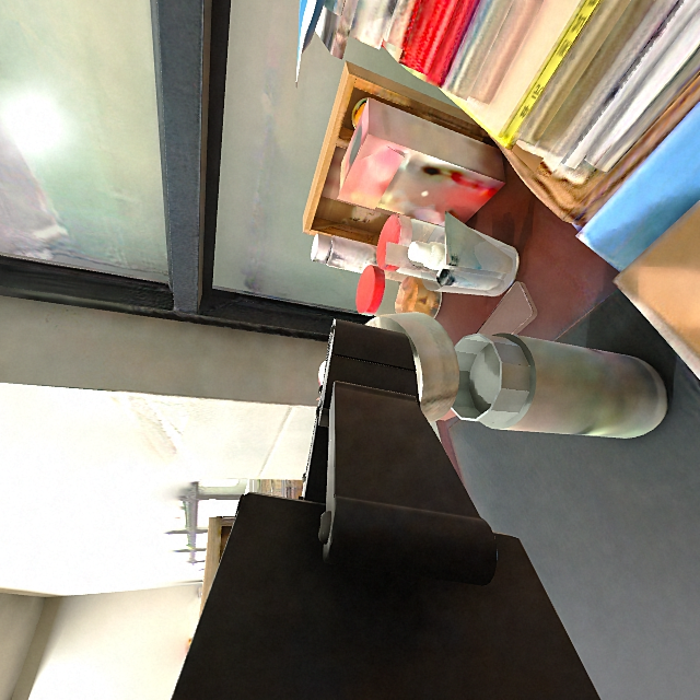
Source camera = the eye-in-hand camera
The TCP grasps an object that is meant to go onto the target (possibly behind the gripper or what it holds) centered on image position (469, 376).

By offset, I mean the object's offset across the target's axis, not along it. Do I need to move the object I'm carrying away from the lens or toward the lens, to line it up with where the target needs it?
I need to move it away from the lens.

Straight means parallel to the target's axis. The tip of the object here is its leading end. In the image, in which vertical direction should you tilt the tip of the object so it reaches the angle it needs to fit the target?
Down

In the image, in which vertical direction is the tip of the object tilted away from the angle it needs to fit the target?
Up

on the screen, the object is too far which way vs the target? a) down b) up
b

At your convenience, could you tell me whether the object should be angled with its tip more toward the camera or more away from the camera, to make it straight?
Toward
